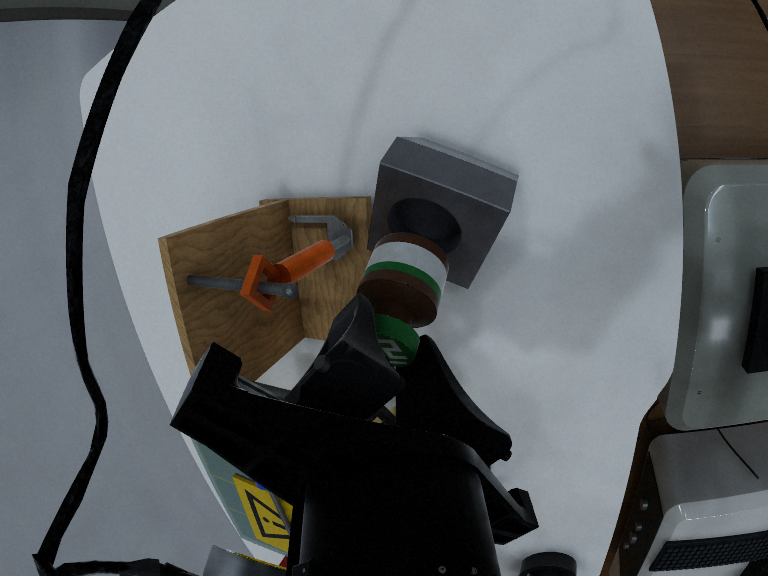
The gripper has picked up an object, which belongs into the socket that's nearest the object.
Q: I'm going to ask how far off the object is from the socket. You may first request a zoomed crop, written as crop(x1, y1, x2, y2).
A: crop(330, 130, 600, 400)
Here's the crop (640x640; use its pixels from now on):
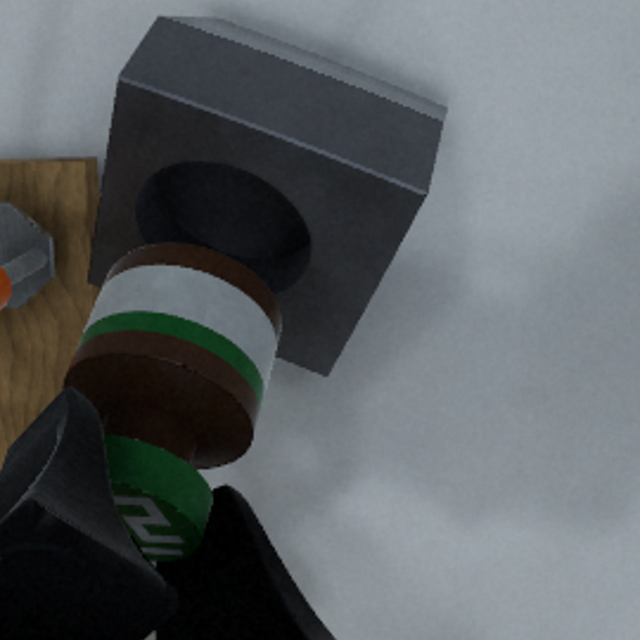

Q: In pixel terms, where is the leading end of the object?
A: (194,303)

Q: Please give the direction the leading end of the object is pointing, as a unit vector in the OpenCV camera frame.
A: [0.29, -0.79, 0.55]

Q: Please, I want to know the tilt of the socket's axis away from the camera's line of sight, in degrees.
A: 47.7

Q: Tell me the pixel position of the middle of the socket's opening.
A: (221,233)

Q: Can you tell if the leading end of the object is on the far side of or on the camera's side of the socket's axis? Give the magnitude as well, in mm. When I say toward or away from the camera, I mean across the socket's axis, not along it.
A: 4 mm to the far side

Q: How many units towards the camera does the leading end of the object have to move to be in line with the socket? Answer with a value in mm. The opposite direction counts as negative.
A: 4

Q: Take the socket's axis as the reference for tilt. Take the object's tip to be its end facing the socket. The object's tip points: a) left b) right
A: a

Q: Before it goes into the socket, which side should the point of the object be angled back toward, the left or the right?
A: It should be angled back toward the right.

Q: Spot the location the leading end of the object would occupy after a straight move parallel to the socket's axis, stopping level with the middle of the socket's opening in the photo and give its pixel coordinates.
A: (220,244)

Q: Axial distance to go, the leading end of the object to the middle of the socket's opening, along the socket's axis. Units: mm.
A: 20 mm

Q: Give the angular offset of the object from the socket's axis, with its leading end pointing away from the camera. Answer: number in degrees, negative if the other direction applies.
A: 0.9
